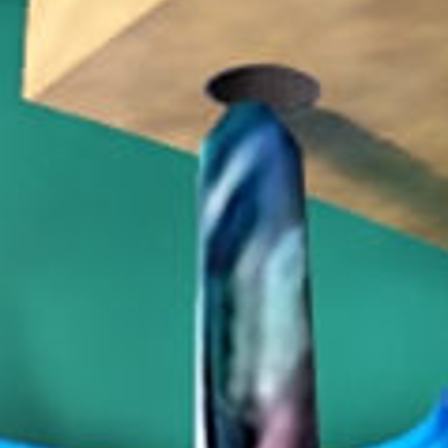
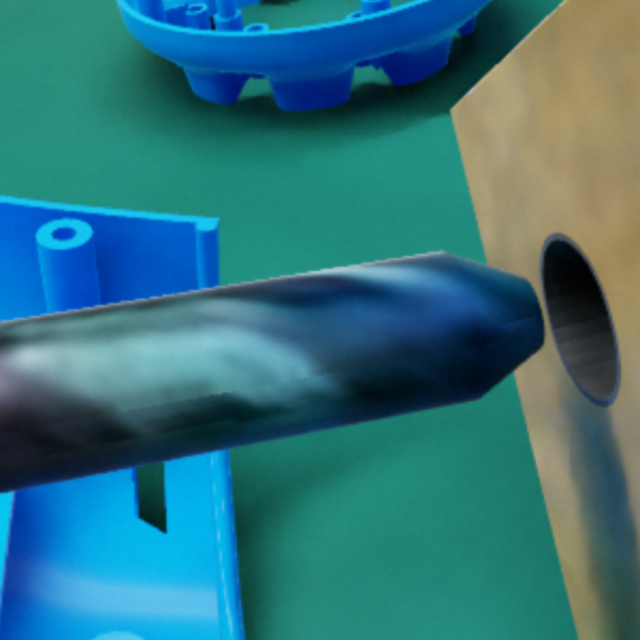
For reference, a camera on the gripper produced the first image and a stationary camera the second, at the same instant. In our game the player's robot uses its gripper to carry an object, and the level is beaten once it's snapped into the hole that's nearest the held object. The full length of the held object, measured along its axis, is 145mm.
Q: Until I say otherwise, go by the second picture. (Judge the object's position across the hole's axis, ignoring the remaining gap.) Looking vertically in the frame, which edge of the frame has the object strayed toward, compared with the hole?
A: The top edge

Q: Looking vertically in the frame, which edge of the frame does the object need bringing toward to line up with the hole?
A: The bottom edge

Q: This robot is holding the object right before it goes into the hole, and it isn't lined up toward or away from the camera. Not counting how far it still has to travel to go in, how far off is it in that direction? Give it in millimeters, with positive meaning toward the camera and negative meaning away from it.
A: -0.7 mm

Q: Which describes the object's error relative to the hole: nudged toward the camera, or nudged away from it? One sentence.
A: It's nudged away from the camera.

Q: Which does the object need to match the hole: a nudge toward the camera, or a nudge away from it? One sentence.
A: It needs a nudge toward the camera.

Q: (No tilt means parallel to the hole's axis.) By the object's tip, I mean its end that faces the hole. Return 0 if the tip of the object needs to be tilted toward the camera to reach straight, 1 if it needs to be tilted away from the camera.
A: 0

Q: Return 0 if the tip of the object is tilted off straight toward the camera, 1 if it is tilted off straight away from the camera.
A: 1

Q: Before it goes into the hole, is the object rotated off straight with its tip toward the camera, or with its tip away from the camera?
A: It's rotated with its tip away from the camera.

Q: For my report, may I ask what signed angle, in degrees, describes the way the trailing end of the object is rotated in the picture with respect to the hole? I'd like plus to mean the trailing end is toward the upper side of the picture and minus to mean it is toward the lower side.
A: +3.6°
